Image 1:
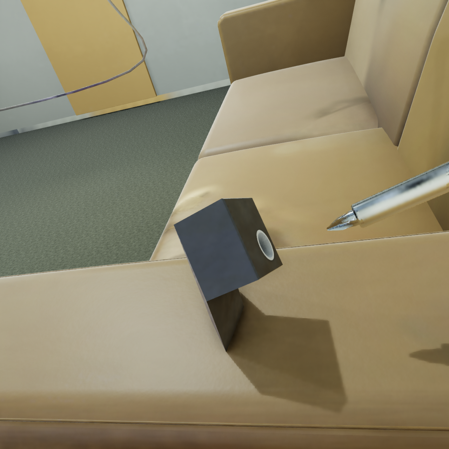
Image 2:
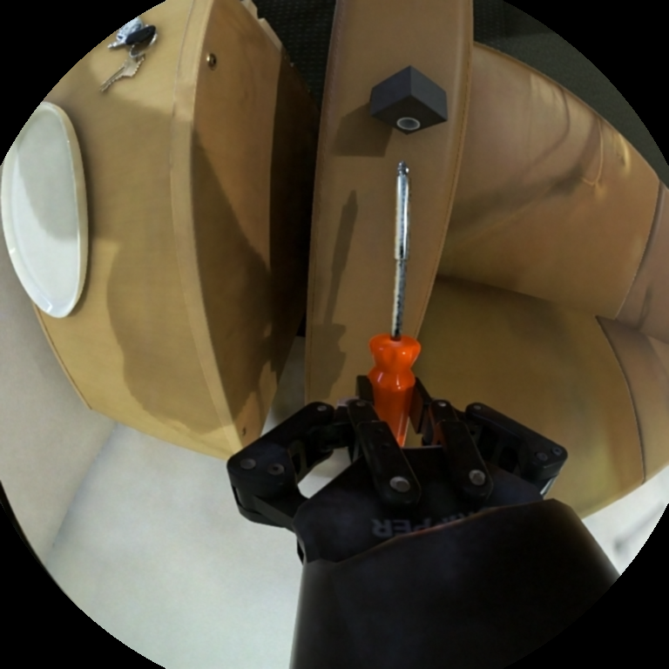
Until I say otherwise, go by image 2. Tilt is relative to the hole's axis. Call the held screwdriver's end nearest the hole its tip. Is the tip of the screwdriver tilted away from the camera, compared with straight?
No

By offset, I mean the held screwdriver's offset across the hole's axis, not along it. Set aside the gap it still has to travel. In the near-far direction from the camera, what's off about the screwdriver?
It's too far from the camera.

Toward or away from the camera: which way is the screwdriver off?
Away from the camera

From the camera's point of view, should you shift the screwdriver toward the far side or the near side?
The near side

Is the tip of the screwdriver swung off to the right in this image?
No.

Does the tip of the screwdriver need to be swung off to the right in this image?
Yes.

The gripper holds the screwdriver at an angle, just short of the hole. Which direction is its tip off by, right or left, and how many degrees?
Left, 3 degrees

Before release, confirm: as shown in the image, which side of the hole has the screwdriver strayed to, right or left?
Left

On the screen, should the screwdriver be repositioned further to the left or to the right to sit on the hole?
It should be repositioned further to the right.
